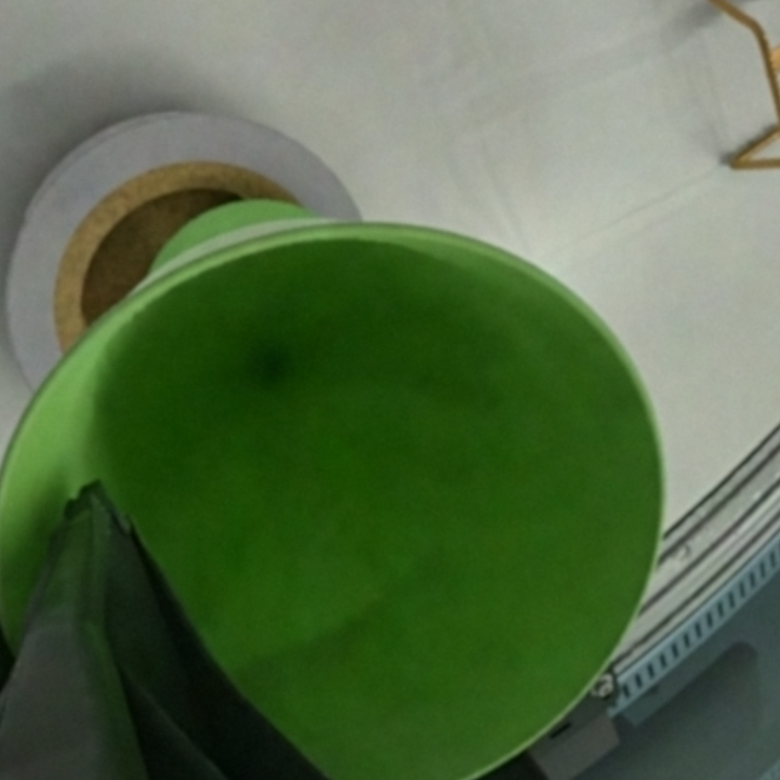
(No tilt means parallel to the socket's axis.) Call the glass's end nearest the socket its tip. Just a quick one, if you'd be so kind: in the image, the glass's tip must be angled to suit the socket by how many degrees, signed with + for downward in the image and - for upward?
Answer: -5°
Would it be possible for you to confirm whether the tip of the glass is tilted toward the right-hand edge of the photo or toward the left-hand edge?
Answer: It is tilted toward the right-hand edge.
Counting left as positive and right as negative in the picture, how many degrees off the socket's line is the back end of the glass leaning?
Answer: 11°
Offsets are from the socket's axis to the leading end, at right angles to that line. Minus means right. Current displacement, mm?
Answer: -16.0 mm
